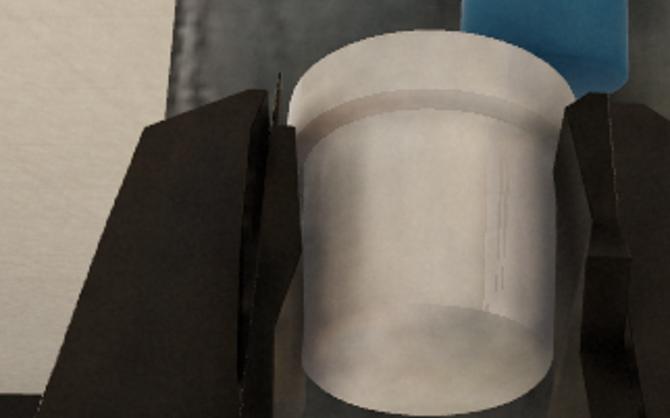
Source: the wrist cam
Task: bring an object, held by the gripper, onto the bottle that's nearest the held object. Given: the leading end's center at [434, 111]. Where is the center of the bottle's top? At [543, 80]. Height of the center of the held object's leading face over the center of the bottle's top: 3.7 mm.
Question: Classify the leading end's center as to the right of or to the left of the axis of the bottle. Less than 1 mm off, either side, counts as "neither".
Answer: Left
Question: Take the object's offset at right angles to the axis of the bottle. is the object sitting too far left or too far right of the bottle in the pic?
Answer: too far left
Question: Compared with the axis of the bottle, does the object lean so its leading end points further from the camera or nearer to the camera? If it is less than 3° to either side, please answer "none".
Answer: Further
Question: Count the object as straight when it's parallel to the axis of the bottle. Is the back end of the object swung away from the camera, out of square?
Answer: No
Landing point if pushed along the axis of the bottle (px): [436, 71]
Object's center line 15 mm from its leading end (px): [429, 267]
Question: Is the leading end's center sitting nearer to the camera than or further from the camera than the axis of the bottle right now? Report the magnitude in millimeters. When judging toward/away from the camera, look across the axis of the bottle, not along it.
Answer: 2.0 mm nearer
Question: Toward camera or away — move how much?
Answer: 2.0 mm away from the camera.
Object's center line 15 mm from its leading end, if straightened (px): [427, 284]
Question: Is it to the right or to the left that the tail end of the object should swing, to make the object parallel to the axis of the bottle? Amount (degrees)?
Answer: 1° left
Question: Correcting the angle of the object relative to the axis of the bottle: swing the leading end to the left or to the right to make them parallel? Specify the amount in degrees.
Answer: 1° right
